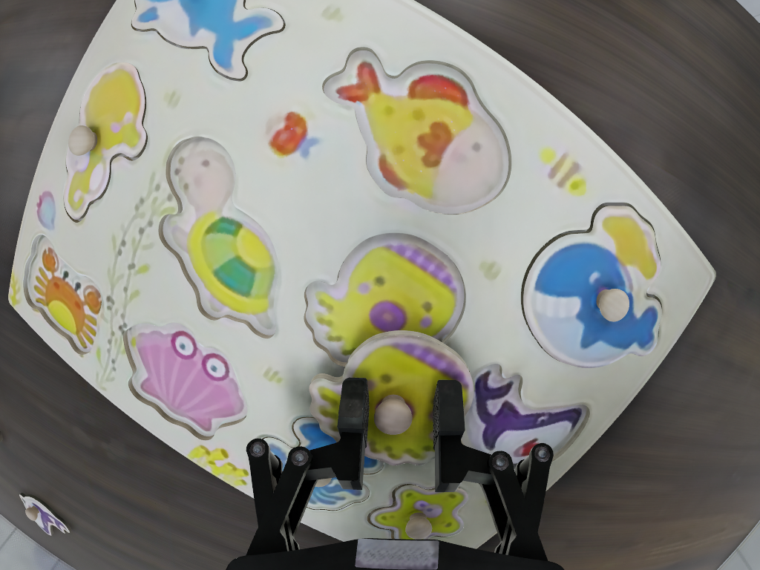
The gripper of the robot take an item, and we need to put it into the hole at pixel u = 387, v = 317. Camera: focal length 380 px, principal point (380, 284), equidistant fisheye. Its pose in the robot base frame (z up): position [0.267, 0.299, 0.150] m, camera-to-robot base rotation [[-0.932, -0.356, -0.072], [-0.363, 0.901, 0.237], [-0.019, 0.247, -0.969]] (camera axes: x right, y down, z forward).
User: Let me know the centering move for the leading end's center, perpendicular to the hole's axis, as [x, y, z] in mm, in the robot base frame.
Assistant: [12.9, -26.9, 0.0]
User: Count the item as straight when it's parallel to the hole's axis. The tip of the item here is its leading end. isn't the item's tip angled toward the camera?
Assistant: yes
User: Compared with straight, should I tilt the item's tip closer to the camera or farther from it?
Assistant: Farther from the camera.
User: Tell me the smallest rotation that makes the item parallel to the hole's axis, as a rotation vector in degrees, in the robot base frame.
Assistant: [4, 0, 0]
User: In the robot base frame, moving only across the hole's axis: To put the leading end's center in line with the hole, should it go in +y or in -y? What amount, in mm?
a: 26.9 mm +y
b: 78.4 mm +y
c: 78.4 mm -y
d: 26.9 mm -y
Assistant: d
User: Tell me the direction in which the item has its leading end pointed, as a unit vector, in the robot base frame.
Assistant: [-0.01, -0.07, -1.00]
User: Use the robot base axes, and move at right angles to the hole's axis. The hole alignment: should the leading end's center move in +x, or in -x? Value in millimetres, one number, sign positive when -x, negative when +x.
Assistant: -12.9
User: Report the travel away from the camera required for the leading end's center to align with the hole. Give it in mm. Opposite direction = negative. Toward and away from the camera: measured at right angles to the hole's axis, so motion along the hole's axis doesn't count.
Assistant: -29.8
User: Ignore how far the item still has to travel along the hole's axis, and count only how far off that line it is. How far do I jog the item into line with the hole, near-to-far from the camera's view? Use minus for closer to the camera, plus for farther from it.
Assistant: -29.8 mm
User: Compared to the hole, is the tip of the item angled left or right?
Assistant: Right.
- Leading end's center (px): (392, 405)
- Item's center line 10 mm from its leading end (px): (392, 422)
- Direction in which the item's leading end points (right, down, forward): [0.05, -0.30, 0.95]
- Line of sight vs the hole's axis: 19 degrees
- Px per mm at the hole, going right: 2.7
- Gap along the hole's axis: 12.6 mm
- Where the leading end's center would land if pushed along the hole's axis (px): (392, 388)
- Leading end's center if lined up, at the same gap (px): (387, 329)
